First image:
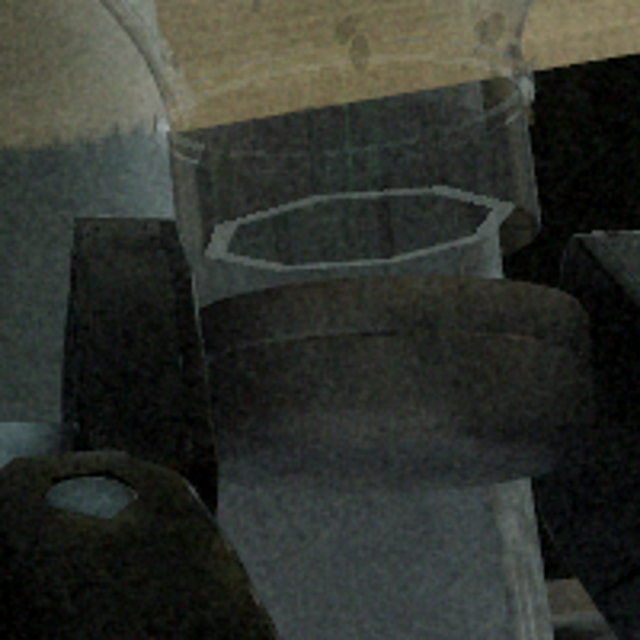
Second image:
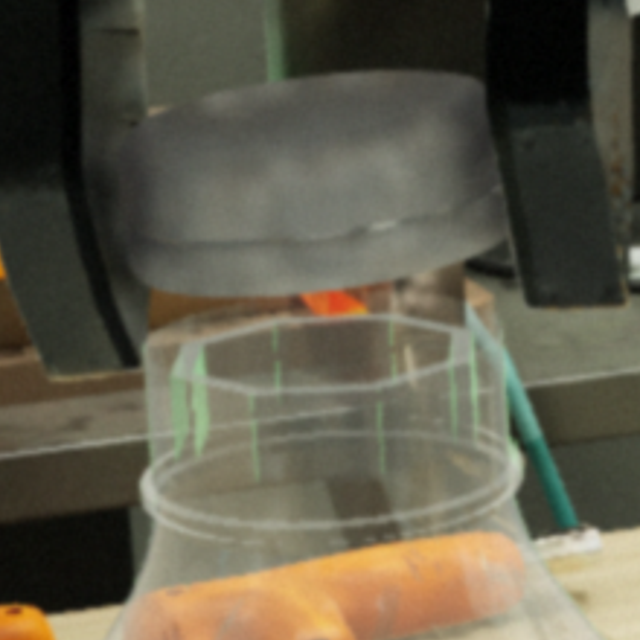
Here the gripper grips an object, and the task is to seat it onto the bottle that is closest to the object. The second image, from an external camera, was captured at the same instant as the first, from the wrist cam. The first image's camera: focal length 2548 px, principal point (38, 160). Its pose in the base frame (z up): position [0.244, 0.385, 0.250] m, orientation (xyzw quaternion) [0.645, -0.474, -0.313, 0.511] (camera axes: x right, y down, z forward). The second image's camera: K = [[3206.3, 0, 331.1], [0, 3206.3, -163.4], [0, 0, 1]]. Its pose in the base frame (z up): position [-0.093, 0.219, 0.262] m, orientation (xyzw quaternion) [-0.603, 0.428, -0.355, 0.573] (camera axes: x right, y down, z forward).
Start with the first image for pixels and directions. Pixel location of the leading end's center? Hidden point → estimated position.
(380, 320)
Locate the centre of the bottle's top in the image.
(357, 231)
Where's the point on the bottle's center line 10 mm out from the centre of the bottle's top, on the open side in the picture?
(375, 378)
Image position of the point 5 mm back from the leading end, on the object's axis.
(384, 396)
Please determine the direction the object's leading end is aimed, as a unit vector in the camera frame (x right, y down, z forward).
[-0.02, -0.96, 0.27]
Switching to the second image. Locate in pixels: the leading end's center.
(325, 245)
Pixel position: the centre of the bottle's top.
(323, 352)
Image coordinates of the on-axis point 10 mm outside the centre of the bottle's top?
(314, 204)
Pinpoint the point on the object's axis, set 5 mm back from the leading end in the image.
(315, 173)
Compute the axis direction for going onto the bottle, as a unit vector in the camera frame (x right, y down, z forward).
[0.06, 0.99, 0.09]
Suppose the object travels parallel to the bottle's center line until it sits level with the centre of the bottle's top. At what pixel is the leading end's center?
(331, 342)
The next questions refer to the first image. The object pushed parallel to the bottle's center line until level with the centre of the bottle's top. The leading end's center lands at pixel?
(368, 221)
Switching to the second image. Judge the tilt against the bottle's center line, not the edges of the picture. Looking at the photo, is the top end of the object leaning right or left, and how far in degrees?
Left, 4°
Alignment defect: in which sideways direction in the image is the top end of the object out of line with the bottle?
Left
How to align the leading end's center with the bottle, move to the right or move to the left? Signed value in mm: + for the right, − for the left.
-0.6
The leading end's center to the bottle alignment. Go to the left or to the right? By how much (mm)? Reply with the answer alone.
left, 0.6 mm
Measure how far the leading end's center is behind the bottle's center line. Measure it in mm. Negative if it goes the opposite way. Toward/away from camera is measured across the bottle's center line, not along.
2.4
